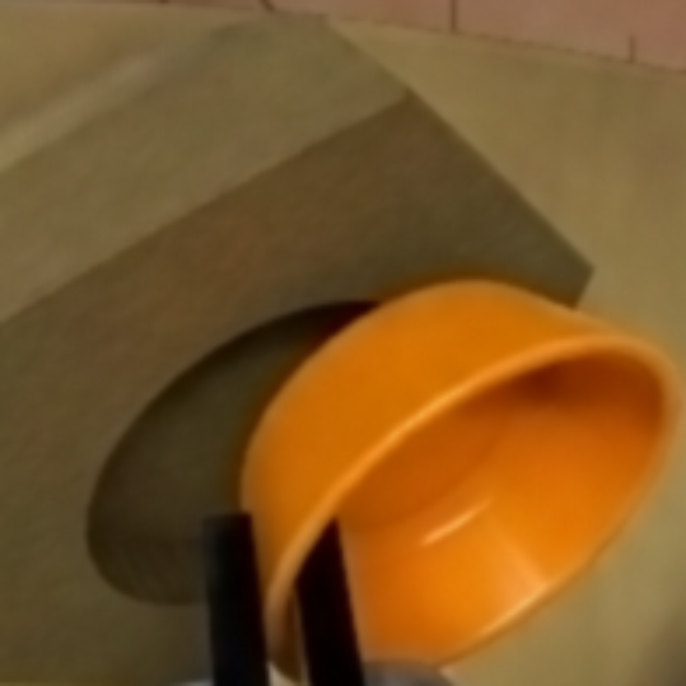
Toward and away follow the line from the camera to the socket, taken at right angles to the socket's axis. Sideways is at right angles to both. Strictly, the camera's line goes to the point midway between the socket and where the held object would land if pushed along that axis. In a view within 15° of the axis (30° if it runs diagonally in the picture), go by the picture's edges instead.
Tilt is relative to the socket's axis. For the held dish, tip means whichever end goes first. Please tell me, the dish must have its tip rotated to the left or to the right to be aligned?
To the left.
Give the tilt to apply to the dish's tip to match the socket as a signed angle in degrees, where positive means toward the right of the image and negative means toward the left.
-1.9°
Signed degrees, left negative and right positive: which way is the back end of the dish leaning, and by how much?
-1.9°
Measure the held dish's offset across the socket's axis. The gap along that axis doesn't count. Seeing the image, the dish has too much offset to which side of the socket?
The right
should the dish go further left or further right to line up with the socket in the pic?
further left
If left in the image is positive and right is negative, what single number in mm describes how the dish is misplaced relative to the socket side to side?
-22 mm
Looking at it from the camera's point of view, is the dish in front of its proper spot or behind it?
front
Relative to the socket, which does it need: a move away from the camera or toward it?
away
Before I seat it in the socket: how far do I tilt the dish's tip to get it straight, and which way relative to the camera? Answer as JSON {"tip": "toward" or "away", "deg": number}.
{"tip": "toward", "deg": 3.3}
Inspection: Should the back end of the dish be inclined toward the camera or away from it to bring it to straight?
The back end should be inclined 3.3° away from the camera.
